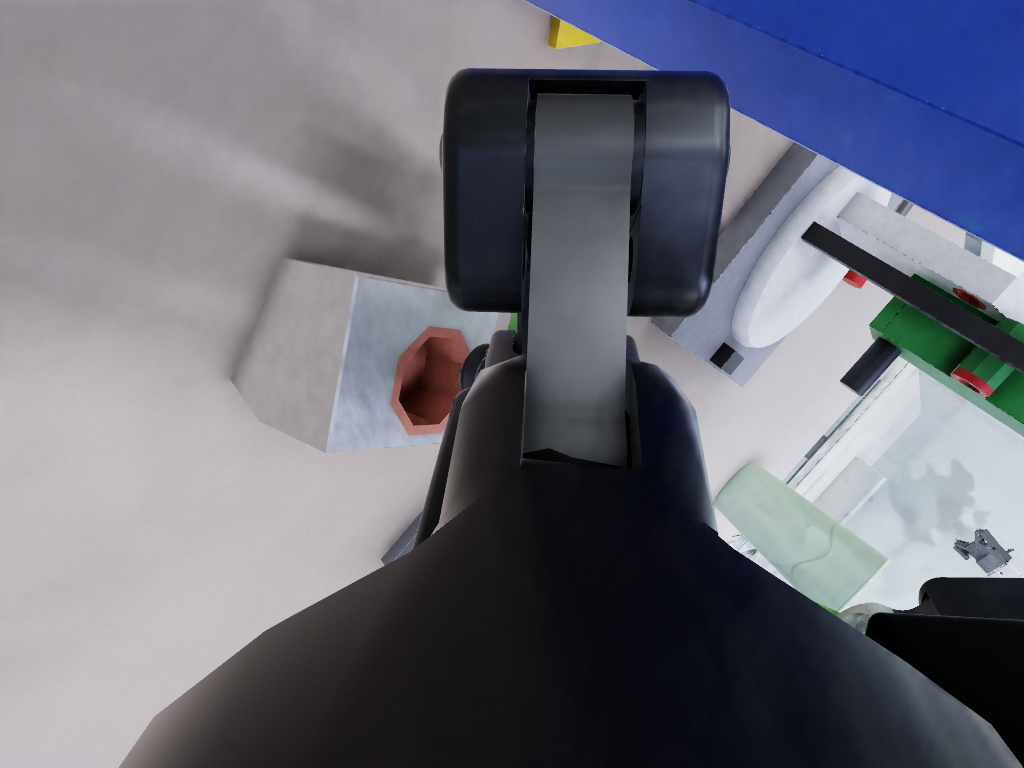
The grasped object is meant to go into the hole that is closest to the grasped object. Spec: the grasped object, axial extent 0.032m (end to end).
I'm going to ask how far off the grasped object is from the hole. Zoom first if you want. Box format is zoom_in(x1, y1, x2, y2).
zoom_in(330, 260, 540, 470)
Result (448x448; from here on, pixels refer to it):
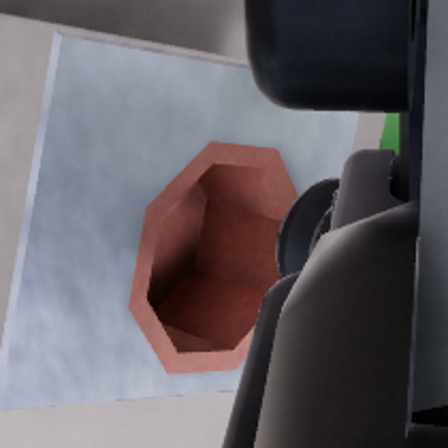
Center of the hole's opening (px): (223, 259)
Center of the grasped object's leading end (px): (313, 238)
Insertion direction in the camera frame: [-0.78, -0.24, 0.58]
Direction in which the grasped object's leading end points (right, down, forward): [-0.73, -0.23, 0.64]
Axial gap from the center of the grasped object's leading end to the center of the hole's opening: 1.08 cm
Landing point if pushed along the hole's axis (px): (253, 220)
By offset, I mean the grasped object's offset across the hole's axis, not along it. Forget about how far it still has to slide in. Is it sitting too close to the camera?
No
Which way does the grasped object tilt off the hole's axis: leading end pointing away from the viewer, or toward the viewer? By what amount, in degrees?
4° away
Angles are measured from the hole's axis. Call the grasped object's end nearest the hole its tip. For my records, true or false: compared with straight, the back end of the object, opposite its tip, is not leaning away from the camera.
True
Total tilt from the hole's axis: 4°
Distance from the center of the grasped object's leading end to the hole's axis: 0.71 cm
